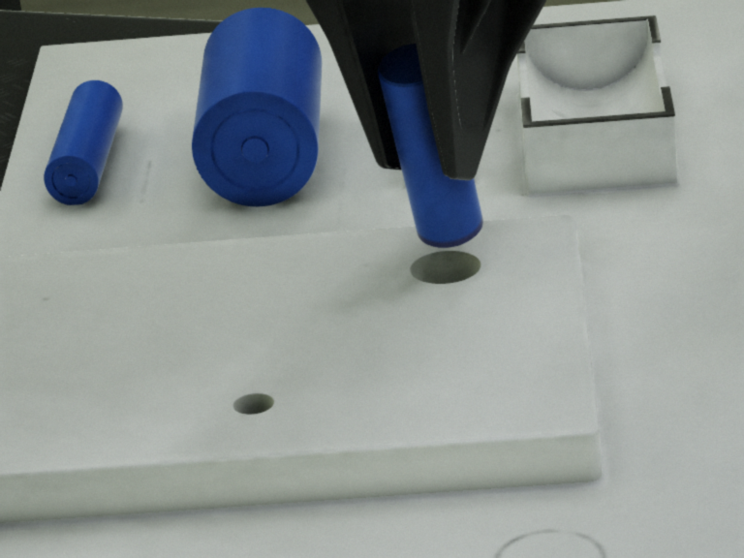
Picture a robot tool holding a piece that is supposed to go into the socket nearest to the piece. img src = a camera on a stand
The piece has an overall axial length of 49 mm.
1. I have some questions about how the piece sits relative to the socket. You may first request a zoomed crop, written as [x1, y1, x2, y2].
[280, 20, 660, 400]
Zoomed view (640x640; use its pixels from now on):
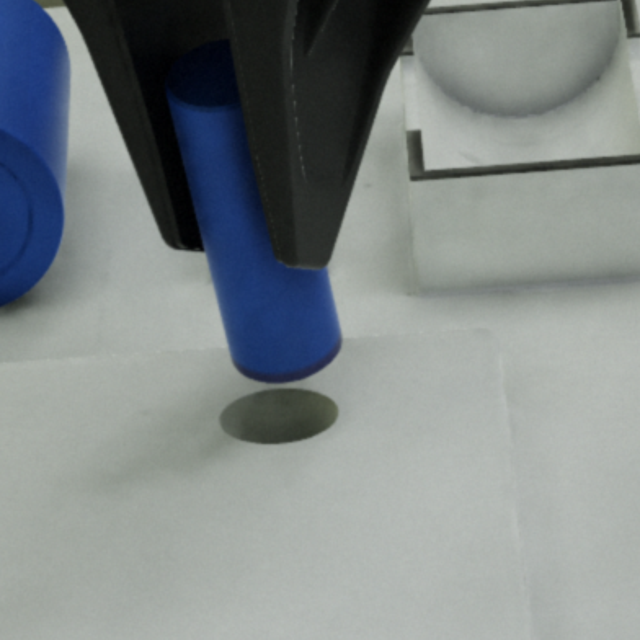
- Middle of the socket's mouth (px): (278, 415)
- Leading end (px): (287, 348)
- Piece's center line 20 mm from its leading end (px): (262, 239)
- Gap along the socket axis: 9.0 mm
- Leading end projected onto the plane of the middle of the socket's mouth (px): (291, 404)
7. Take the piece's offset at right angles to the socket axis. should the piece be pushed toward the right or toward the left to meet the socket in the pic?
toward the left
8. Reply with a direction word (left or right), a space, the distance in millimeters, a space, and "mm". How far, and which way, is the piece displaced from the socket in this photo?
right 2.0 mm
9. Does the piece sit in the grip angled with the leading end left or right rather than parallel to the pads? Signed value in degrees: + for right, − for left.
0
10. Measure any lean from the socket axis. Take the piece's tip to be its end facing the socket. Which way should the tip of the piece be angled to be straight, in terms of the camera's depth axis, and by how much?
Toward the camera, 13°
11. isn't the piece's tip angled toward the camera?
no
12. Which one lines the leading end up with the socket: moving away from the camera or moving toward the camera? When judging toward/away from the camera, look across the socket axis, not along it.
Toward
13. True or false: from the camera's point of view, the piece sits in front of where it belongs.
False
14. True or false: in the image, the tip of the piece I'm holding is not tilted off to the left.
True
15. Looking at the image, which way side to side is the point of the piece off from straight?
Right
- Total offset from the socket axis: 3.6 mm
